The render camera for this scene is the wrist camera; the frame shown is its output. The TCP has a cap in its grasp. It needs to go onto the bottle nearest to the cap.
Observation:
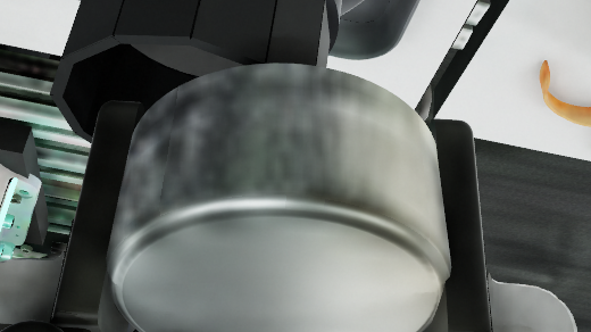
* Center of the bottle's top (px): (184, 120)
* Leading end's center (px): (284, 171)
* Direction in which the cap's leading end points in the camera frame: [0.00, -0.76, 0.64]
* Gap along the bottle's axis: 6.0 mm
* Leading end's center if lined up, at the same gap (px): (177, 151)
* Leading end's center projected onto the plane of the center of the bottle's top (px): (288, 140)
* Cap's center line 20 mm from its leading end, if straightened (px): (267, 287)
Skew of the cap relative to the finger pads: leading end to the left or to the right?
Left
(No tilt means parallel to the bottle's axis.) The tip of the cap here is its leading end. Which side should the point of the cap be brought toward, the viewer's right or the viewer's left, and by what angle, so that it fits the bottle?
The viewer's right, 4°
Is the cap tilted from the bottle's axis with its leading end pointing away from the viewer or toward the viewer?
Away
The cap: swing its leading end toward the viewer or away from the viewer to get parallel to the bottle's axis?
Toward
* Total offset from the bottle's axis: 17.5 mm
